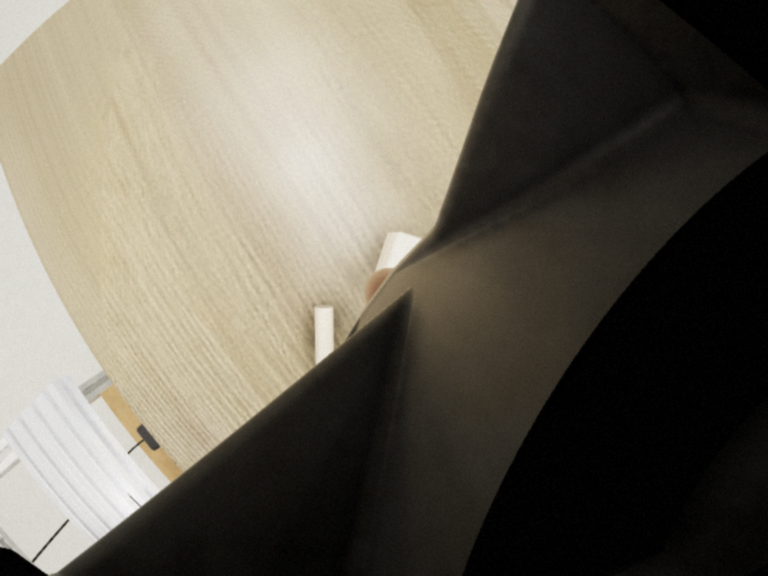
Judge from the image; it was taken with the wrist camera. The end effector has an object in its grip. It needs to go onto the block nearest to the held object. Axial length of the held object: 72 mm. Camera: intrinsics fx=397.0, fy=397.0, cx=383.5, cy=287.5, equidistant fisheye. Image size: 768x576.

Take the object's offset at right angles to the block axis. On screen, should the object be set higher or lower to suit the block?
higher
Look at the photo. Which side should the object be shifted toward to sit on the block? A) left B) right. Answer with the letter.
B
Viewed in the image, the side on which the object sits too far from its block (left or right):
Left
